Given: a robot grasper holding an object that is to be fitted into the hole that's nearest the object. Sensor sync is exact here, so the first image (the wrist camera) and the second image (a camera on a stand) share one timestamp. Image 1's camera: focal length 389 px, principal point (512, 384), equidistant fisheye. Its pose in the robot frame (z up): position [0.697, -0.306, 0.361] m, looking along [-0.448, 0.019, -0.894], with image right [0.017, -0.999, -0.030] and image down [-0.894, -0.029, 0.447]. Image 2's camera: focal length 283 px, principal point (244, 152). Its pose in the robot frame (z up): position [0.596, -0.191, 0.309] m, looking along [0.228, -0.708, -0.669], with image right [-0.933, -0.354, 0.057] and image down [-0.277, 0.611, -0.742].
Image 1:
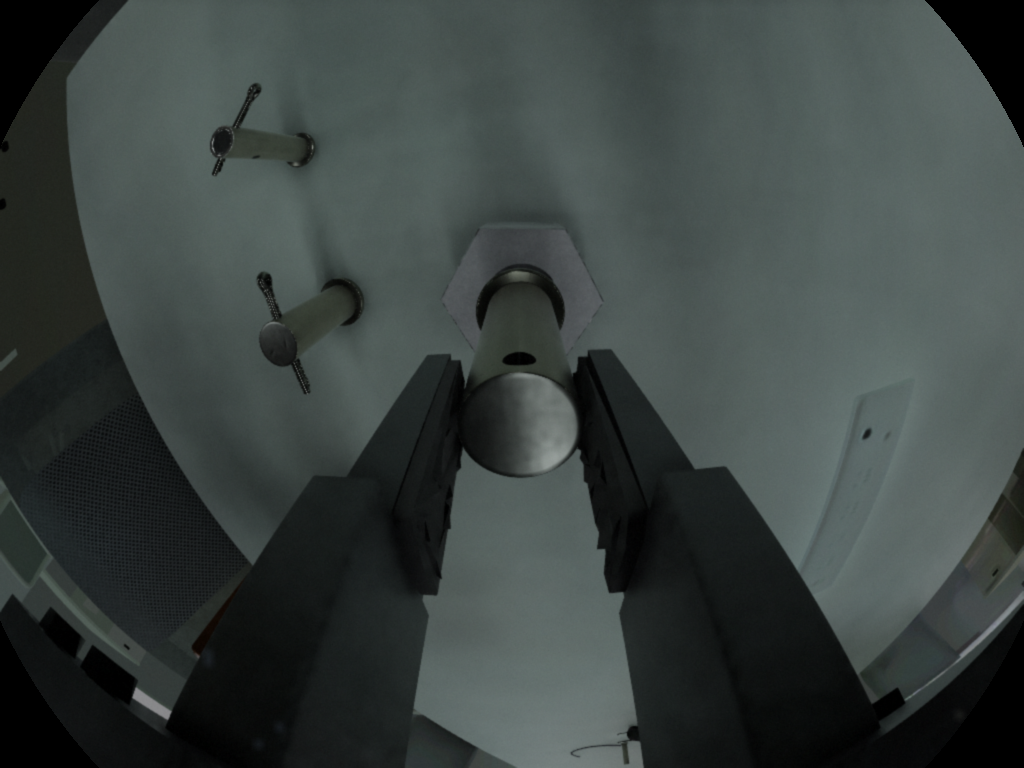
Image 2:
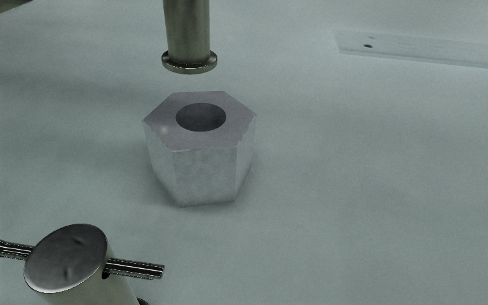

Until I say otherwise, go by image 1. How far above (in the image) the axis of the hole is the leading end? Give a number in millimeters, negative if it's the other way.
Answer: 4.3
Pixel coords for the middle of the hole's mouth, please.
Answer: (522, 299)
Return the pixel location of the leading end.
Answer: (520, 310)
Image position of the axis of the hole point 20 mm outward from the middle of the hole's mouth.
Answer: (521, 314)
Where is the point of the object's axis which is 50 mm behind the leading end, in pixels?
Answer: (520, 386)
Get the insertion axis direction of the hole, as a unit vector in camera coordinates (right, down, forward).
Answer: [0.03, -0.45, 0.89]
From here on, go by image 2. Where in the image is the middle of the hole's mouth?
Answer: (201, 116)
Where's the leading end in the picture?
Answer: (190, 62)
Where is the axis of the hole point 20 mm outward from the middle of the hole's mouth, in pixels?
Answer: (199, 83)
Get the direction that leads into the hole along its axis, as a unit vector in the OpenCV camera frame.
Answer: [-0.06, 0.74, 0.67]
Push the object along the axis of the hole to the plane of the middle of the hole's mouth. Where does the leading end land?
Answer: (194, 114)
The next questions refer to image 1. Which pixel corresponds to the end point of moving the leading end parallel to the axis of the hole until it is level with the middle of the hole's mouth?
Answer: (521, 288)
